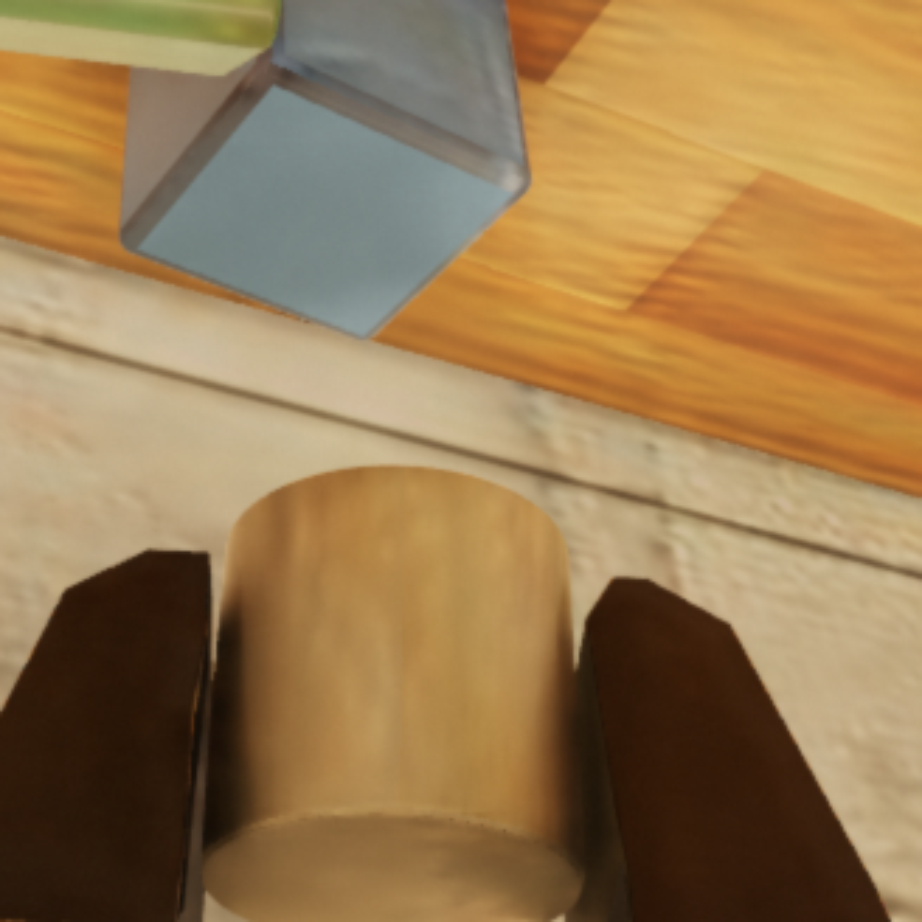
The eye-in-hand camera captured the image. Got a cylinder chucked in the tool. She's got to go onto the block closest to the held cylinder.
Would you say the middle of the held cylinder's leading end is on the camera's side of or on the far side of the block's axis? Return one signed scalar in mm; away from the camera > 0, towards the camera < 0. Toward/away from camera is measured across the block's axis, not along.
6
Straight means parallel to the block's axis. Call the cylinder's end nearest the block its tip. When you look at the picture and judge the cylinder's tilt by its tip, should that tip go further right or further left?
The tip should go further left.
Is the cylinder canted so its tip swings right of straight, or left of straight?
Right
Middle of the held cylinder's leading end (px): (396, 555)
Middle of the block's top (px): (322, 220)
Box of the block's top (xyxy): [114, 64, 538, 348]
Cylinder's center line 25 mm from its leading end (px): (391, 839)
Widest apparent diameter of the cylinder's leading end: 342 px
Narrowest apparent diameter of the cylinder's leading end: 174 px
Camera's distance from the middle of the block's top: 15.9 cm
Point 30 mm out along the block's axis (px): (332, 482)
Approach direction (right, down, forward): [-0.03, -0.78, 0.62]
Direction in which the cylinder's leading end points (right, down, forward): [0.04, -0.79, 0.61]
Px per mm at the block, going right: 10.4
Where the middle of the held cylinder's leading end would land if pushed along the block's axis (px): (377, 255)
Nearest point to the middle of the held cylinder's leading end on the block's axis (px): (333, 524)
